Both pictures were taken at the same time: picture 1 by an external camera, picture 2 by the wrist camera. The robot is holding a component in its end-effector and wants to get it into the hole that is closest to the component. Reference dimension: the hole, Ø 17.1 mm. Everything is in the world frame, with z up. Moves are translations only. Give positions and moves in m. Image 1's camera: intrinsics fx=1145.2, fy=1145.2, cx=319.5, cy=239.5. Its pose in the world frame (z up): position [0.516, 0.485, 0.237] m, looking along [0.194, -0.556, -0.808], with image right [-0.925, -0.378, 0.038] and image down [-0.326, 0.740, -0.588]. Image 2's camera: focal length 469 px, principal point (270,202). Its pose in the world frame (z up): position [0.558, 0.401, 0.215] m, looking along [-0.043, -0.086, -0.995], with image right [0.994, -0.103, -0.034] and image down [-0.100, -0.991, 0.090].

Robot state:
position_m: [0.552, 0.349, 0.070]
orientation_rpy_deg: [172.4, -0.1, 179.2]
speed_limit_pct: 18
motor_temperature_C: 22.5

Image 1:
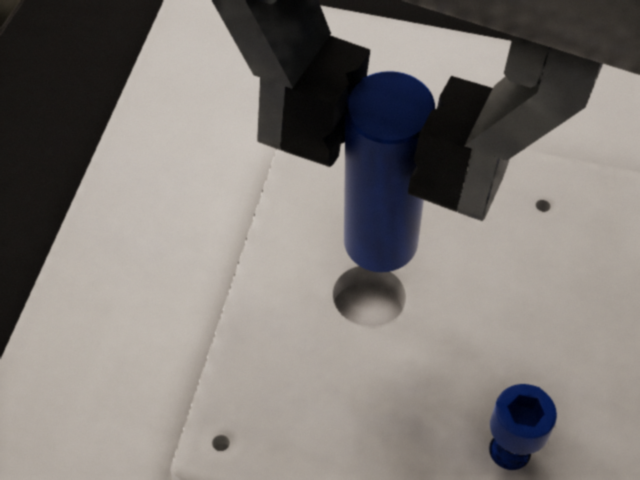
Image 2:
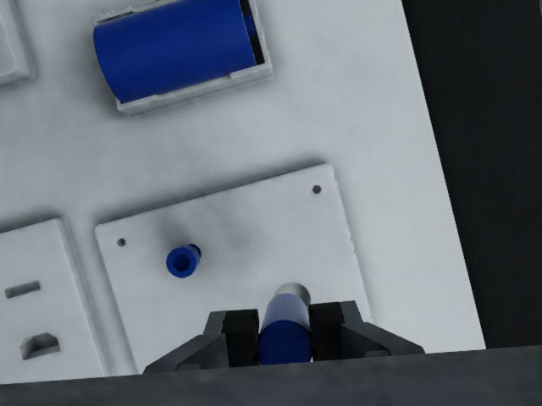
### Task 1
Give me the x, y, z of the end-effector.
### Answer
[0.552, 0.349, 0.070]

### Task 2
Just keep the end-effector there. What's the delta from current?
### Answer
[0.000, 0.000, 0.000]
